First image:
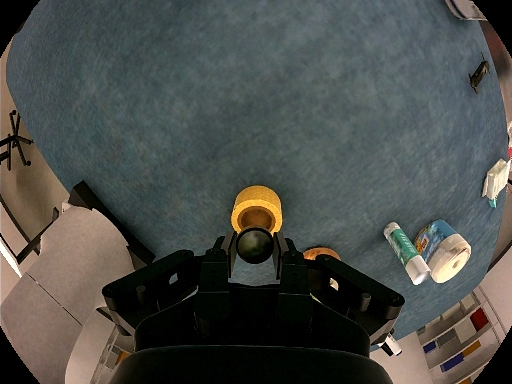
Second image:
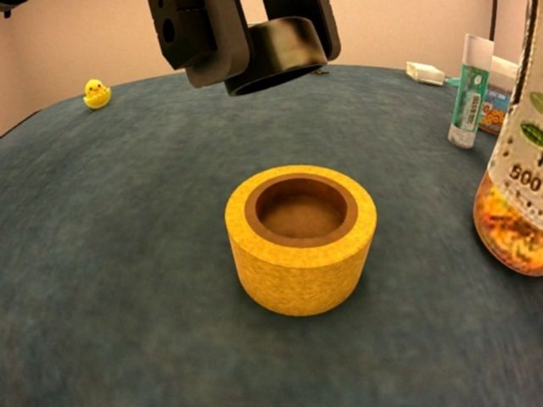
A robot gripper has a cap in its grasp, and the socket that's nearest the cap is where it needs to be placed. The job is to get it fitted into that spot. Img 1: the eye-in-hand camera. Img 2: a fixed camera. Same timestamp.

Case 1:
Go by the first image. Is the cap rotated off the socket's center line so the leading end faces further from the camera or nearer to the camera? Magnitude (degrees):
further, 27 degrees
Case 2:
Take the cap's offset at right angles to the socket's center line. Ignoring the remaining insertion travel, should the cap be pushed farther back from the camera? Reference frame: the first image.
Yes.
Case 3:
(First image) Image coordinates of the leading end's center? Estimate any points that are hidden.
(254, 241)
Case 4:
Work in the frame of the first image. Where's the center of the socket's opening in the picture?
(256, 221)
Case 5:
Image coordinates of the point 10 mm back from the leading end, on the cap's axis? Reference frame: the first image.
(254, 244)
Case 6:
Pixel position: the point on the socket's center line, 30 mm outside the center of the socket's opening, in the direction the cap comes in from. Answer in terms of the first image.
(254, 241)
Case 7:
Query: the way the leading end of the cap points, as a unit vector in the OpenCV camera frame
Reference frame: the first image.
[0.02, -0.01, 1.00]
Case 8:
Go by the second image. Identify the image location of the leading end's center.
(279, 81)
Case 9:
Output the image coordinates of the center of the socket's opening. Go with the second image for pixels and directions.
(301, 204)
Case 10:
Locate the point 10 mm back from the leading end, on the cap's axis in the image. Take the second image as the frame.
(266, 51)
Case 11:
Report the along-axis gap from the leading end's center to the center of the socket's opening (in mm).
40.3 mm
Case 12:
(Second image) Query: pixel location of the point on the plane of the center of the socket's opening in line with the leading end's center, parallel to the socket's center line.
(283, 192)
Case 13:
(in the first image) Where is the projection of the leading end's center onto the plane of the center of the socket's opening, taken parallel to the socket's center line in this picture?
(257, 214)
